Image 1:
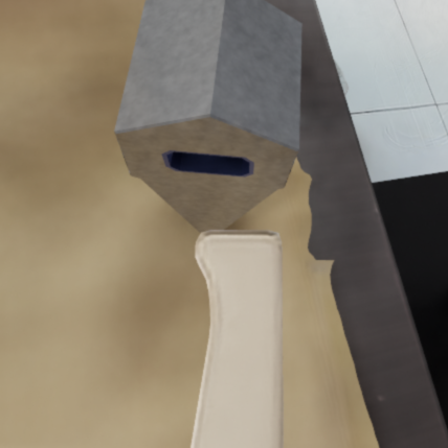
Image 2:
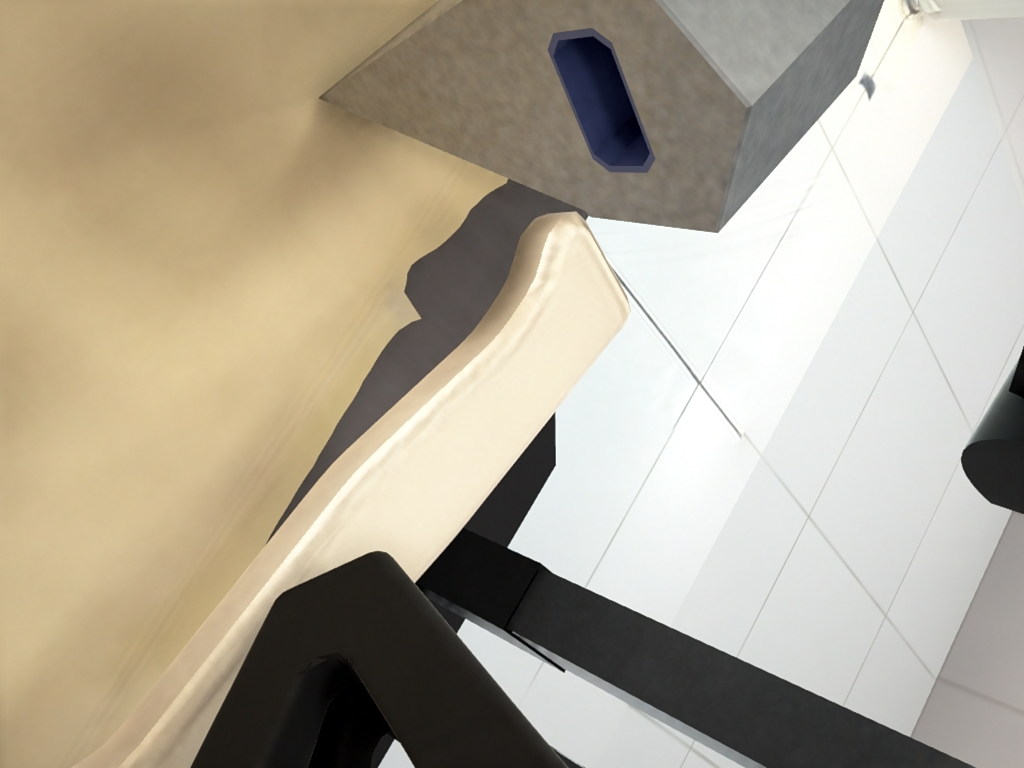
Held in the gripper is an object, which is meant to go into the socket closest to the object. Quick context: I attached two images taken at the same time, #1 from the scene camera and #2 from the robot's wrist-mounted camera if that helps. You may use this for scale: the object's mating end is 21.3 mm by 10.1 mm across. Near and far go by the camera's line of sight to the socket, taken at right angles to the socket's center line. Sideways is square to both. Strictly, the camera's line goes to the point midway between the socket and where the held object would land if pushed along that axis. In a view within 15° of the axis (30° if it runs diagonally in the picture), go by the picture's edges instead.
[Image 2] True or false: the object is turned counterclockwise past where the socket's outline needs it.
True

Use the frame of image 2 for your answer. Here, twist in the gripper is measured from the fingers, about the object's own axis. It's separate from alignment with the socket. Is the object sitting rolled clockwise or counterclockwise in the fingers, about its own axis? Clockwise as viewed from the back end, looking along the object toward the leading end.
counterclockwise

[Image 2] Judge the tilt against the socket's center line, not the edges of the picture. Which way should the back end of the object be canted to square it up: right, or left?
It should be canted left.

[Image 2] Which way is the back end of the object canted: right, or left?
It's canted right.

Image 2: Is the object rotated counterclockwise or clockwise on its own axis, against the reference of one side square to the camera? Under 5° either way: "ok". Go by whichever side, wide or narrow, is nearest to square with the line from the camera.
clockwise
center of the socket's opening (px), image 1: (209, 164)
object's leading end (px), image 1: (241, 233)
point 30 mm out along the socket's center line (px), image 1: (197, 266)
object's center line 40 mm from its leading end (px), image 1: (231, 417)
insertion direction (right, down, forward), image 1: [0.00, -0.89, 0.46]
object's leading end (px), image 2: (593, 259)
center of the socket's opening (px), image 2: (601, 104)
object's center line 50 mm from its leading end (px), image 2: (372, 512)
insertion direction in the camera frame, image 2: [0.62, -0.67, 0.40]
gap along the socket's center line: 24.0 mm
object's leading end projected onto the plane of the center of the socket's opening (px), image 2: (683, 163)
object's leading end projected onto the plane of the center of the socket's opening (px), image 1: (248, 148)

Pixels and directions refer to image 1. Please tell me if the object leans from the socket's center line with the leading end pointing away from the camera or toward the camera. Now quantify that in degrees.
away, 1°

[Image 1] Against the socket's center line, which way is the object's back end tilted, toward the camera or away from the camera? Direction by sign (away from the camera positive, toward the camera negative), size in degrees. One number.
-1
